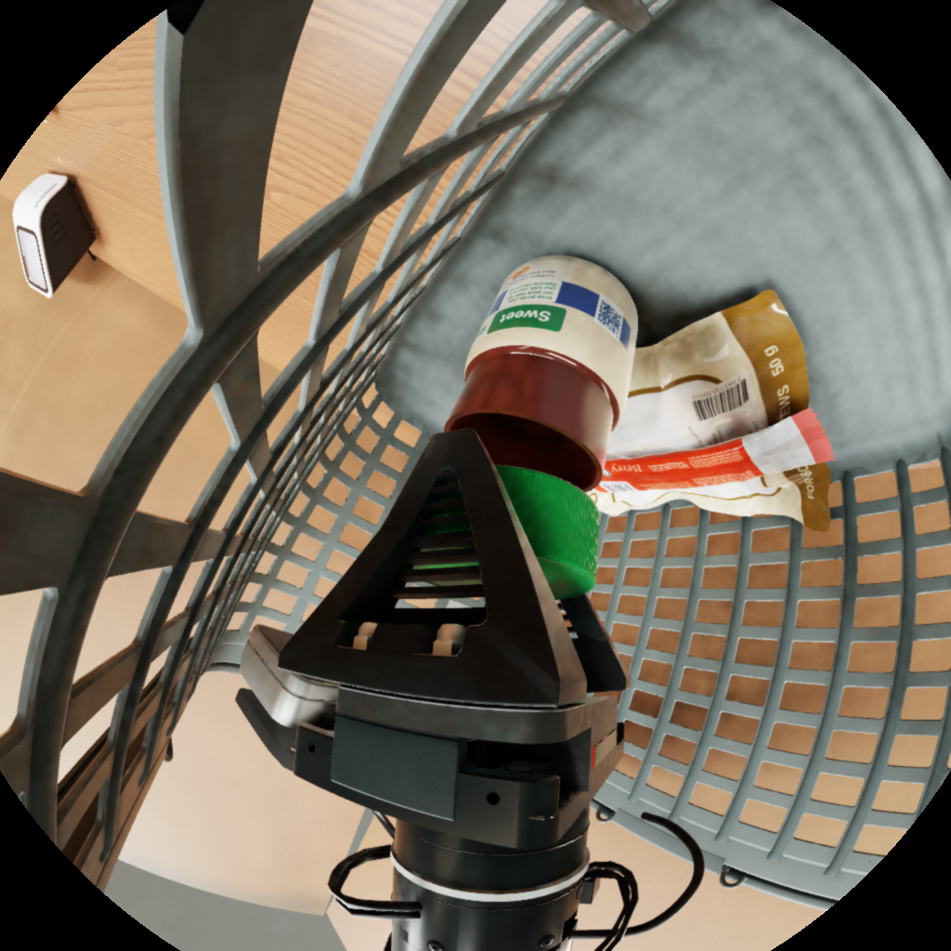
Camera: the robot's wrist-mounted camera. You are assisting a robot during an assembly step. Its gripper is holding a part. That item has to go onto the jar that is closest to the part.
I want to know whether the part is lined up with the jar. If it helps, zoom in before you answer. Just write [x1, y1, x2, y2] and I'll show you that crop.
[350, 330, 650, 630]
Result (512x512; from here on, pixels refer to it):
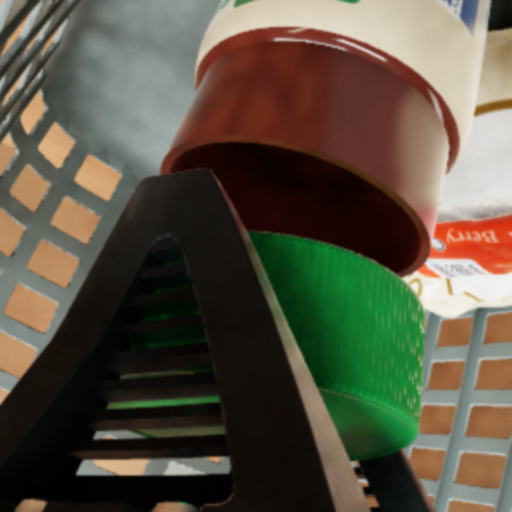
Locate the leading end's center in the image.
(261, 314)
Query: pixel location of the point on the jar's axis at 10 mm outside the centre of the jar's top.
(276, 263)
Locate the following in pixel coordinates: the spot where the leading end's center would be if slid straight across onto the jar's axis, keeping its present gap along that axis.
(262, 302)
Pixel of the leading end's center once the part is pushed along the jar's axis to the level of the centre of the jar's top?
(289, 236)
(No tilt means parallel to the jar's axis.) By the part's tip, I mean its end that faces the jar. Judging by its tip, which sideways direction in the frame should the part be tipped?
Right
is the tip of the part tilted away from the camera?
yes
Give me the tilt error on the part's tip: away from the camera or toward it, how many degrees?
Away from the camera, 8°
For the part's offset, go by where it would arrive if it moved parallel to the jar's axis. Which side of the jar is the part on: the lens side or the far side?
the far side
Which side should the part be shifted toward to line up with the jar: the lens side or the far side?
the lens side
